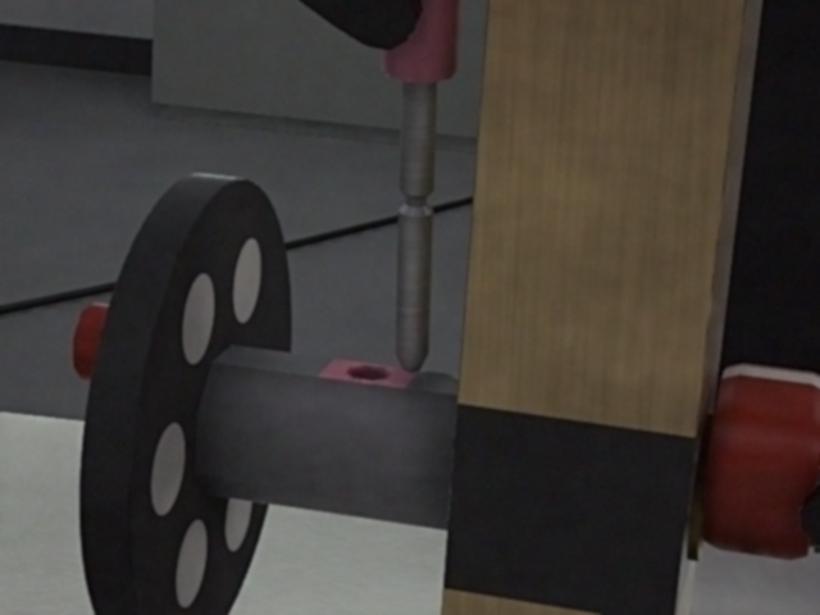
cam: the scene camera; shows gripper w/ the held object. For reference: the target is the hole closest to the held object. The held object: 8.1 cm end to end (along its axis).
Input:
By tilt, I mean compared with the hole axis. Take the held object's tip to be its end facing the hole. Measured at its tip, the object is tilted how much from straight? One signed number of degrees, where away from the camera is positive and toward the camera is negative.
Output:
+7°
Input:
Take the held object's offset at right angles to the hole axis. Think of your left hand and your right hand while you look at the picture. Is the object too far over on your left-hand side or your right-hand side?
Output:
It's too far over on the right-hand side.
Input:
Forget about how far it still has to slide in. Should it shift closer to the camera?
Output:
No
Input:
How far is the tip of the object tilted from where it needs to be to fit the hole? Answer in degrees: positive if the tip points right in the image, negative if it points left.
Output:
+2°
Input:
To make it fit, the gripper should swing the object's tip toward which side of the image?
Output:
Left
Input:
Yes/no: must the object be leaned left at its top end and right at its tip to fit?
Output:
no
